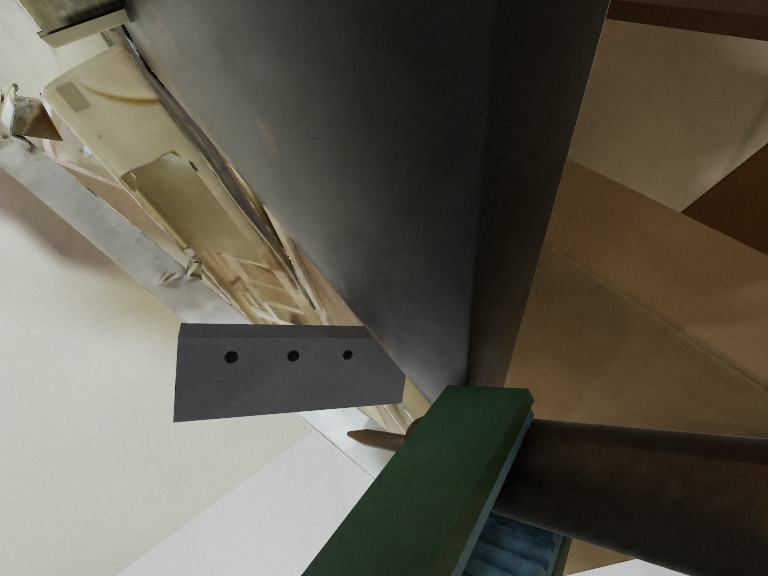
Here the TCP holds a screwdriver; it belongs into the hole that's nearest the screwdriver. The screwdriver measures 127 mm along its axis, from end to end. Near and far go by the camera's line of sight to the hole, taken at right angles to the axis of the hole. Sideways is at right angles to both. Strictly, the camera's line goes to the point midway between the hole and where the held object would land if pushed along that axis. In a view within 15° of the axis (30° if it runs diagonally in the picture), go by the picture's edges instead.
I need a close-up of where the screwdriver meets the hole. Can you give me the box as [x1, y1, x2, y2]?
[180, 320, 410, 550]
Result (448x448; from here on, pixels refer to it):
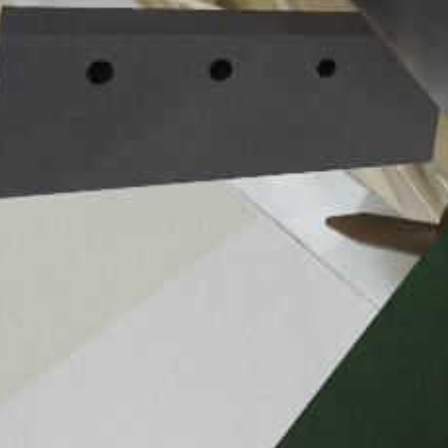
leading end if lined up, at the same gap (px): [319, 241]
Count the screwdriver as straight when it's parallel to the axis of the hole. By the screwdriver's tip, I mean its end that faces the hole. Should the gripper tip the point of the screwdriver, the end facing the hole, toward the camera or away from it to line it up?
Toward the camera
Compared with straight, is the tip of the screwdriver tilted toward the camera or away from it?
The tip is tilted 12° away from the camera.
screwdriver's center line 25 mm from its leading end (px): [413, 237]
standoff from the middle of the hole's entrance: 93.5 mm
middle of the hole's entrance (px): [220, 70]
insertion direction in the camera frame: [-0.42, -0.19, 0.89]
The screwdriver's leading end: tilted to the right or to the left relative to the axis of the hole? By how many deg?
left, 24°
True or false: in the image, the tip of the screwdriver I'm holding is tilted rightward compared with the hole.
False
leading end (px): [329, 221]
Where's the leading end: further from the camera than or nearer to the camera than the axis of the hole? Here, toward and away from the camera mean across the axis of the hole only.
nearer
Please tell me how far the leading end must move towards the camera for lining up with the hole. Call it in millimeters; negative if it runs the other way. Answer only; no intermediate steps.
-2.4
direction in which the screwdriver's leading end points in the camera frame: [-0.64, 0.18, 0.75]
